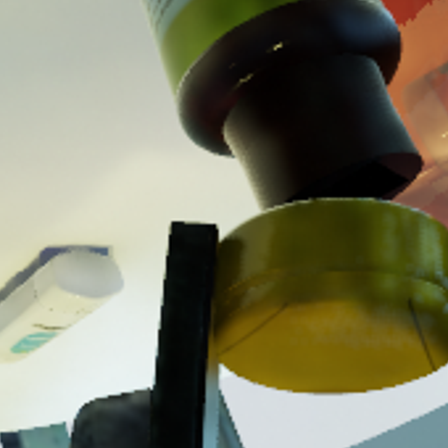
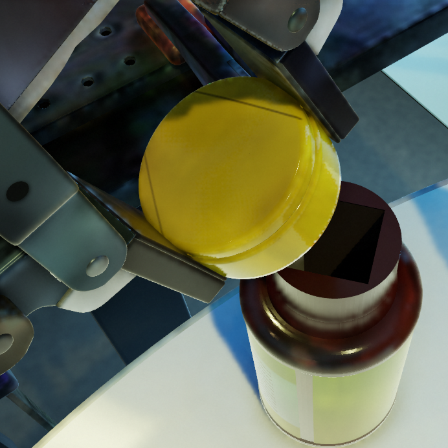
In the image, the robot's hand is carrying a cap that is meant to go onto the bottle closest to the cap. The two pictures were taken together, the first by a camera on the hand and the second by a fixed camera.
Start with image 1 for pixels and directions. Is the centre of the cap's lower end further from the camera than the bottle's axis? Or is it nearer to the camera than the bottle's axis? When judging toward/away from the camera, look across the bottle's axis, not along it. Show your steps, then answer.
Image 1: leading end at (335, 266), bottle at (346, 198)
Image 2: leading end at (257, 193), bottle at (334, 237)
Let g be the gap along the axis, d the offset away from image 1's camera, and s the offset to the right in image 1
s ≈ -6.8 mm
In image 1 it looks 9.5 mm out along the axis: 0.95 g + 0.31 d + 0.01 s = 9.5
In image 2 it looks -17.2 mm across the axis (right is positive): 0.88 d + 0.47 s = -17.2
Solving: g = 15.3 mm, d = -15.9 mm
=> Nearer
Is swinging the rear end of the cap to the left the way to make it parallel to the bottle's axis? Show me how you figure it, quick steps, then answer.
Leading end at (335, 266)
10 mm back along its center line: (338, 320)
If it were straight, that would be at (360, 319)
The difference has a component of 19.6 px to the left
At about 6.32 px/mm, that's 19.6 / 6.32 = 3.1 mm
Its rear end leans asin(3.1 / 10) = 18° that way, so its leading end points to the right
=> No
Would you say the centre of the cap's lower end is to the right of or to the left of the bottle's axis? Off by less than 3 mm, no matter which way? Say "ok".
Left
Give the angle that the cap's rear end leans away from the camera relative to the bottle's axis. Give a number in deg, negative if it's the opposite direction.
-18
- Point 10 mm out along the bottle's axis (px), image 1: (368, 243)
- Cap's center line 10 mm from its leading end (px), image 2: (233, 173)
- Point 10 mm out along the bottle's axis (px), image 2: (335, 215)
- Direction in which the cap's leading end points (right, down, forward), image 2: [0.32, 0.28, 0.90]
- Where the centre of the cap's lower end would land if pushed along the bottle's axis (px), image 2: (262, 228)
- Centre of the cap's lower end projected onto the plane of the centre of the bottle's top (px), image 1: (300, 188)
